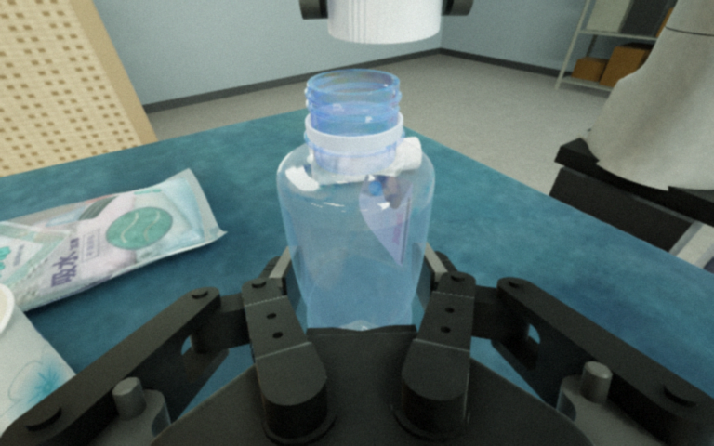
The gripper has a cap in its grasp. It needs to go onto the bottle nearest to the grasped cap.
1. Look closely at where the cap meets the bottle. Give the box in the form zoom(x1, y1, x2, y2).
zoom(250, 0, 530, 280)
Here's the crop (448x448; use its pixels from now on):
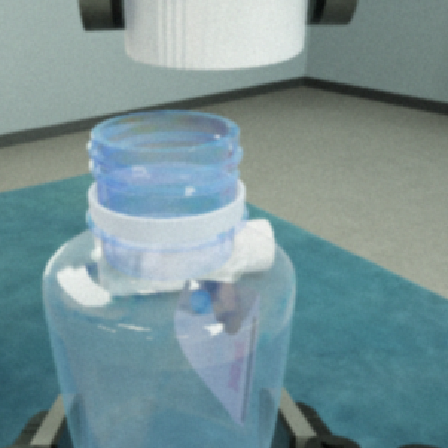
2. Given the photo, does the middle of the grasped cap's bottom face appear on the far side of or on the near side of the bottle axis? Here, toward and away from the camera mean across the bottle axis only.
Far side
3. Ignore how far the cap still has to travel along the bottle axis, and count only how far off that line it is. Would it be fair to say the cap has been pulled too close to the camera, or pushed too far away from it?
pushed
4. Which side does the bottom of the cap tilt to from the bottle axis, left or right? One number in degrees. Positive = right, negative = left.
0
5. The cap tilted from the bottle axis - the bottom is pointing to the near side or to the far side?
Far side
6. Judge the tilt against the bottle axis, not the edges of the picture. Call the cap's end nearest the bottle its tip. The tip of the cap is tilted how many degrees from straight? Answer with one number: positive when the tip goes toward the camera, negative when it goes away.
-5°
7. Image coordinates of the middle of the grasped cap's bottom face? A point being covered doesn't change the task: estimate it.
(213, 46)
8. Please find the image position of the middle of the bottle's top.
(164, 128)
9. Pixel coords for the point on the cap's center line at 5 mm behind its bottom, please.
(214, 13)
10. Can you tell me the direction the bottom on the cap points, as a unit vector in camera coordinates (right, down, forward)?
[0.03, 0.72, 0.69]
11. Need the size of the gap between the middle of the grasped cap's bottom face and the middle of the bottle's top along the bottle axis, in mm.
12 mm
